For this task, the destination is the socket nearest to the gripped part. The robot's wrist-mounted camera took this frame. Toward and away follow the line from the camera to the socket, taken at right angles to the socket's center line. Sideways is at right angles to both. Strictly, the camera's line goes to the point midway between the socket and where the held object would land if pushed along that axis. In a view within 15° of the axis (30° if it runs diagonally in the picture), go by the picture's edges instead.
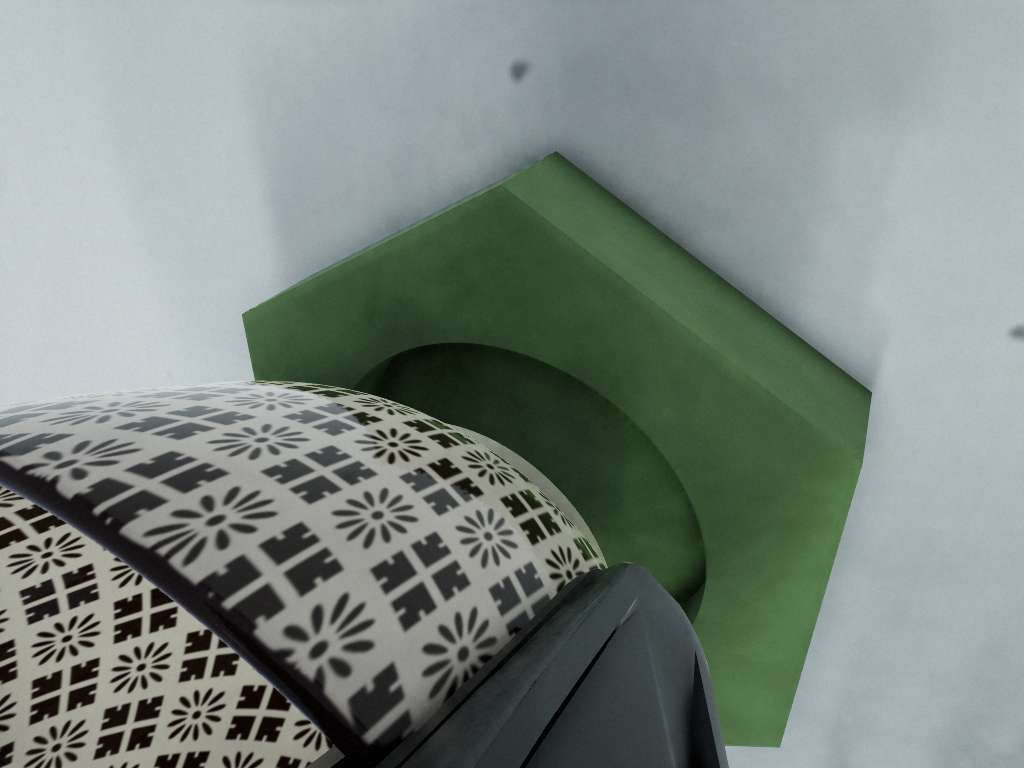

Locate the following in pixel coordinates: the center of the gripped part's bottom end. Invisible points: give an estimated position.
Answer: (475, 552)
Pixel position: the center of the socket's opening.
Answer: (502, 527)
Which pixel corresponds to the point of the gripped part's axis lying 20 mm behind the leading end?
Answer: (405, 632)
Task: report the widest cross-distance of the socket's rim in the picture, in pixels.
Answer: 413
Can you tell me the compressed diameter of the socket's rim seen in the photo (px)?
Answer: 283
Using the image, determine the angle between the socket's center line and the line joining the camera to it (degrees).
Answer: 48
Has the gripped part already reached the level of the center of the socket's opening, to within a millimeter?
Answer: No
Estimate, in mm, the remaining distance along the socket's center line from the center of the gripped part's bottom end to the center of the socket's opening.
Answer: 13 mm
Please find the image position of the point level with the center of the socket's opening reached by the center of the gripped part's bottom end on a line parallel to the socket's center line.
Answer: (507, 508)
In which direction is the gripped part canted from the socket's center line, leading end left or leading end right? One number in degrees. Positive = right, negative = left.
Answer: +4
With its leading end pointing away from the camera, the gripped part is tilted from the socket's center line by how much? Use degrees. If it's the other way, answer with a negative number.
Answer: -3
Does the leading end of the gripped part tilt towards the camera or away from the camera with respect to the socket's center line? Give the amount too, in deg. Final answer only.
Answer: 3 degrees towards
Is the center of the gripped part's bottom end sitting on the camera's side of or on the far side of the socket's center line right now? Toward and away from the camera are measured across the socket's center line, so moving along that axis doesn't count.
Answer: Camera's side
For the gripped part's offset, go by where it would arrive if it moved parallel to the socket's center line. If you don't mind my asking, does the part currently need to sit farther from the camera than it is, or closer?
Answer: farther
